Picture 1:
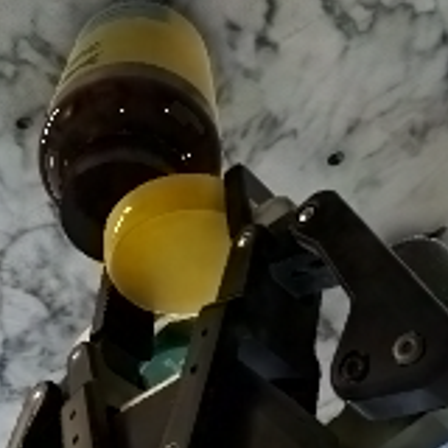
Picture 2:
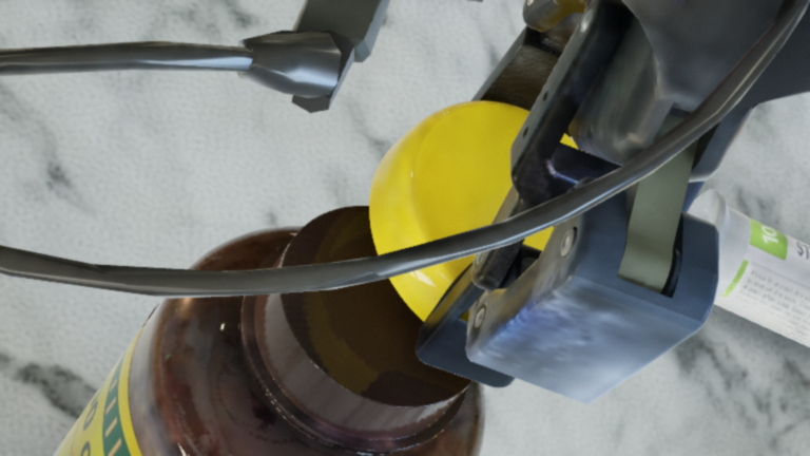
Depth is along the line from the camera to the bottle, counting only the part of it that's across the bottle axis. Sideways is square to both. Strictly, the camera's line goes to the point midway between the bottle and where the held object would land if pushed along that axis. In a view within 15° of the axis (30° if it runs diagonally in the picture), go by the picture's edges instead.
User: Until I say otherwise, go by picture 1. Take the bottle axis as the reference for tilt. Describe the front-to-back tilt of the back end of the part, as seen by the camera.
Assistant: Leaning away from the camera

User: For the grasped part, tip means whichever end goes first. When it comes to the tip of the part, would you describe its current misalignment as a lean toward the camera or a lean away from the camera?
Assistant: Toward

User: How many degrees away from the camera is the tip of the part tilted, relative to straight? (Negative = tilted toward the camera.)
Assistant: -6°

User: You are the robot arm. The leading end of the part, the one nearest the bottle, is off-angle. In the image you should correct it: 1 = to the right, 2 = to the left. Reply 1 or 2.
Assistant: 1

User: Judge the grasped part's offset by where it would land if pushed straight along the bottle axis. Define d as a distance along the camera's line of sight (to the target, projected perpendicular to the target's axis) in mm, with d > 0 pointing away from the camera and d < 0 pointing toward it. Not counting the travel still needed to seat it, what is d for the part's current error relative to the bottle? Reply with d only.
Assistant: -2

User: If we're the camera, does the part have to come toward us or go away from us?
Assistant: away from us

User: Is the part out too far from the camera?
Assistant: No

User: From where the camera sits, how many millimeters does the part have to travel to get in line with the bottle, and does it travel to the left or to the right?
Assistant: 22 mm, to the left

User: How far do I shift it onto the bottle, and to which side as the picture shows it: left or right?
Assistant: 22 mm to the left

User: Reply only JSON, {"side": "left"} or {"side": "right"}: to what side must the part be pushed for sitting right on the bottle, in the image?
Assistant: {"side": "left"}
